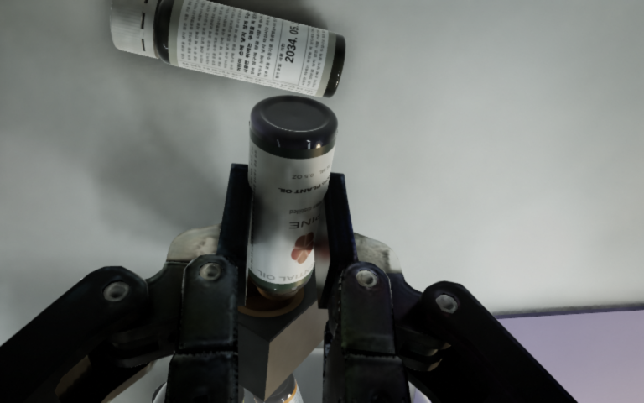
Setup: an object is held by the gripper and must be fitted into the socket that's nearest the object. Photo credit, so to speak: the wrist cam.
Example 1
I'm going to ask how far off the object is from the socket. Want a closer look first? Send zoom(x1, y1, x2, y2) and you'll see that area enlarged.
zoom(90, 30, 450, 390)
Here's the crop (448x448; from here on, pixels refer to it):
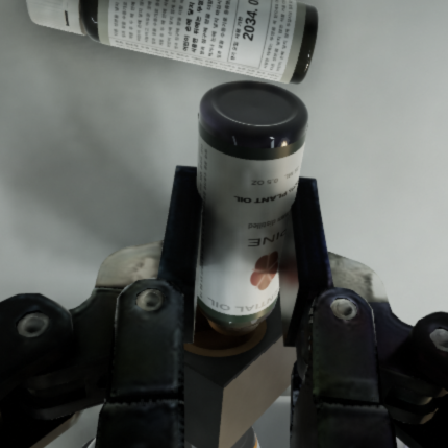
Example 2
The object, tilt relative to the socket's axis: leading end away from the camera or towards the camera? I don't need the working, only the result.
Away
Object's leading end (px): (234, 314)
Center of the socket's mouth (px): (216, 322)
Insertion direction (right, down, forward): [-0.12, 0.90, 0.43]
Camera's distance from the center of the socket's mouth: 16.1 cm
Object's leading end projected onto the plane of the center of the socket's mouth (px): (233, 323)
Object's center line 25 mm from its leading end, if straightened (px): (241, 240)
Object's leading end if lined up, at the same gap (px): (217, 312)
